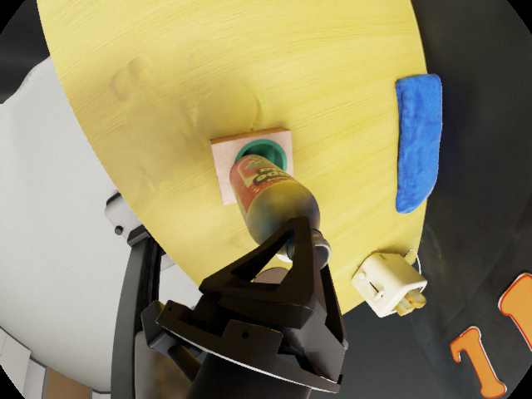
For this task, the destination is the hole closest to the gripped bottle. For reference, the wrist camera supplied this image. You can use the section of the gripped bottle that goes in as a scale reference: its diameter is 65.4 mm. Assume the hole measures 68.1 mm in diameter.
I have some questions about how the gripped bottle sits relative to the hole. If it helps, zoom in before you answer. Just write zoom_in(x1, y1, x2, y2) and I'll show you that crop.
zoom_in(160, 100, 320, 260)
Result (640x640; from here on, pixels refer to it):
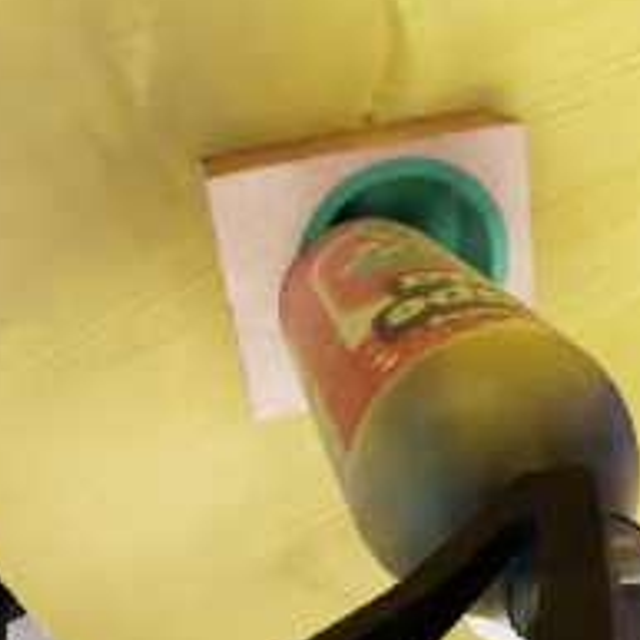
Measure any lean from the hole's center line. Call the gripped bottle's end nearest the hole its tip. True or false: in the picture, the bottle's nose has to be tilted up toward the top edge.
True
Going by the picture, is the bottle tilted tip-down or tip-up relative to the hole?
tip-down
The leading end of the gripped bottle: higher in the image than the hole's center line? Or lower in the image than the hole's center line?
lower
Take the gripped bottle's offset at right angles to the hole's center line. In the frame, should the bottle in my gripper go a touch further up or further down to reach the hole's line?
up
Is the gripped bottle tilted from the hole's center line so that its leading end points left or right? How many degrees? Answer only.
right, 3 degrees
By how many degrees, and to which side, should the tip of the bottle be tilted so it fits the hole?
3° to the left
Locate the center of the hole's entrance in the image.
[406, 266]
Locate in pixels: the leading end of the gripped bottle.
[368, 306]
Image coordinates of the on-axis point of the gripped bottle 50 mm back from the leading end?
[402, 350]
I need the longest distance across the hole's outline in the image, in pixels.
186 px
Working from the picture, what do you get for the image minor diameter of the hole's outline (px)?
167 px
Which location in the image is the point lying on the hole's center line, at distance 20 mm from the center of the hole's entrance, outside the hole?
[423, 284]
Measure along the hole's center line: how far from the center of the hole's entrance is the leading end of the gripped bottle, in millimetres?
Can't tell exactly from this far: about 0 to 31 mm. A closer look would settle it.
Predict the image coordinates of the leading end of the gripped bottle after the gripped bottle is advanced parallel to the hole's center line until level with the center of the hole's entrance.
[364, 300]
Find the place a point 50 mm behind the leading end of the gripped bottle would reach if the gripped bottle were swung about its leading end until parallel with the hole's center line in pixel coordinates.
[410, 363]
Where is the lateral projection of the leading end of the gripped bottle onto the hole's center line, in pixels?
[410, 271]
